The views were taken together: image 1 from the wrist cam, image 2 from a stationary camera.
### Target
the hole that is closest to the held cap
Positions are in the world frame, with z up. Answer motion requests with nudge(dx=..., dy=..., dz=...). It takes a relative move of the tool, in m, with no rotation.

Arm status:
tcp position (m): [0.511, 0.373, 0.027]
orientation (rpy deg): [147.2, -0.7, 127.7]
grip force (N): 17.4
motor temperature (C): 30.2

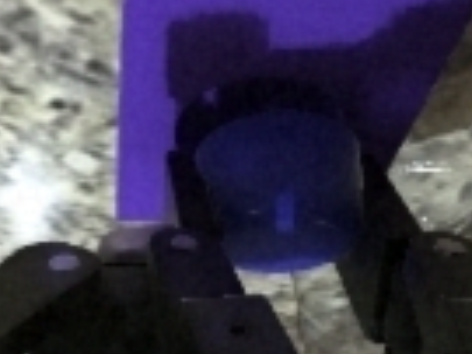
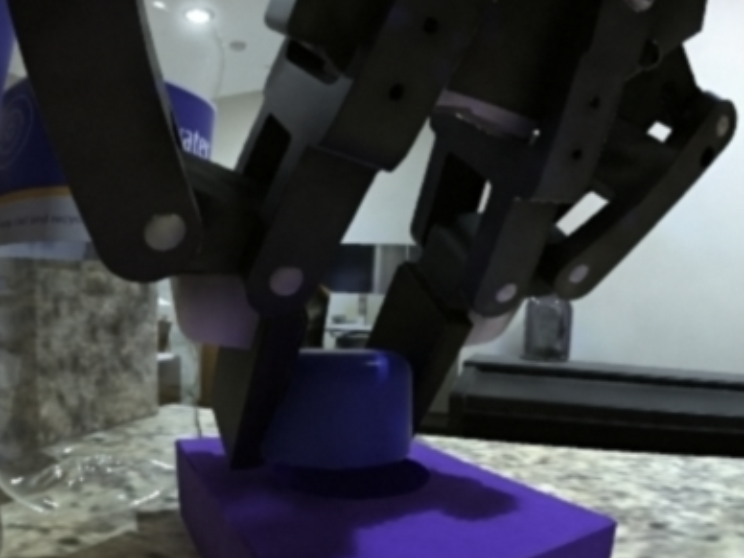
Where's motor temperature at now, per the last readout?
30.2 C
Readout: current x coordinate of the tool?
0.511 m
